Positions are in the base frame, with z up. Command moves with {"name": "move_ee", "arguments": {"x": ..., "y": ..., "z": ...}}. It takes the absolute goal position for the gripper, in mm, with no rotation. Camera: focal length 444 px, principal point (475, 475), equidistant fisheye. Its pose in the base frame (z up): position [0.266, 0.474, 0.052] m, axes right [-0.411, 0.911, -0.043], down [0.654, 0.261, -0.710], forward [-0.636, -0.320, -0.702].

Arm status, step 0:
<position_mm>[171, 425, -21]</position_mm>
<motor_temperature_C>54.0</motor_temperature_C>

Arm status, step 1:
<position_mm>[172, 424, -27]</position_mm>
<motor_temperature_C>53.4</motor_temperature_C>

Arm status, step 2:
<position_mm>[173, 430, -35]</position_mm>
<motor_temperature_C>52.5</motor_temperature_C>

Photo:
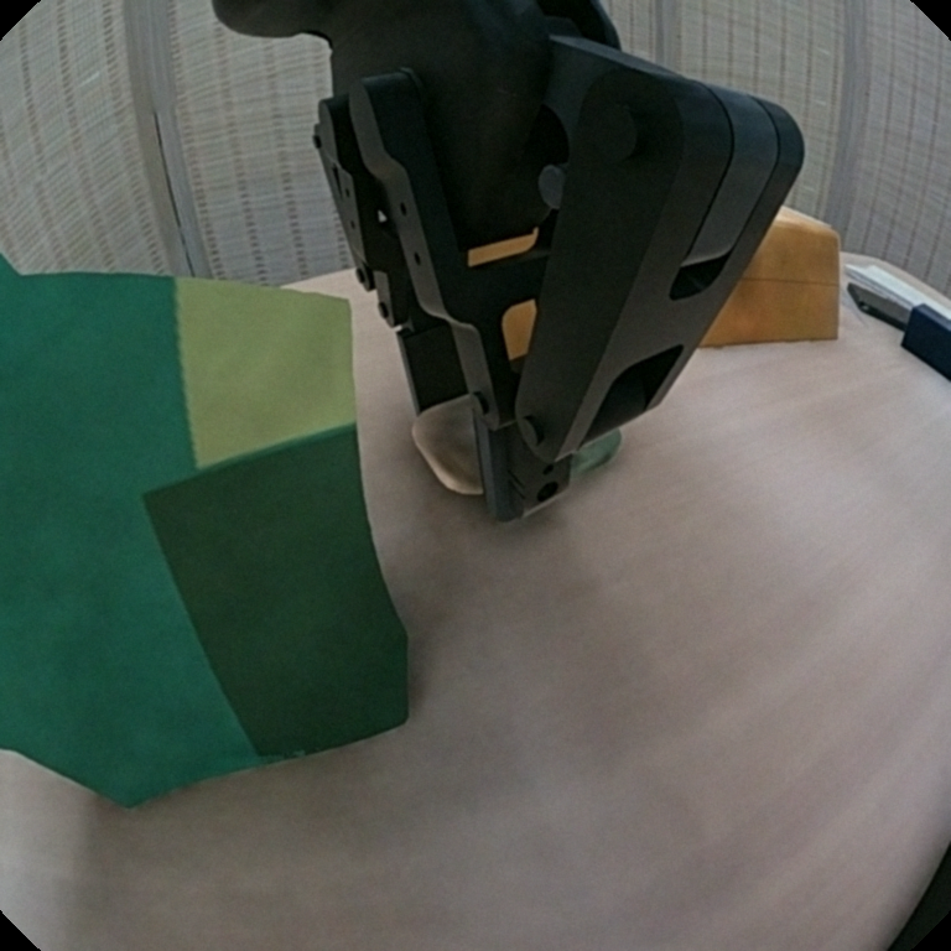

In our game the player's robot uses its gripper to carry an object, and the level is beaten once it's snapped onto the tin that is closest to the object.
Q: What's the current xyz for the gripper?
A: [173, 430, -35]
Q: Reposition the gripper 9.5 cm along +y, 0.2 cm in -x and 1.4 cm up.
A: {"name": "move_ee", "arguments": {"x": 171, "y": 525, "z": -21}}
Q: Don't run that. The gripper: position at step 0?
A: [171, 425, -21]
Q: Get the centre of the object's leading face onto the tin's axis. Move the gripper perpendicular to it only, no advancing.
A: {"name": "move_ee", "arguments": {"x": 163, "y": 438, "z": -35}}
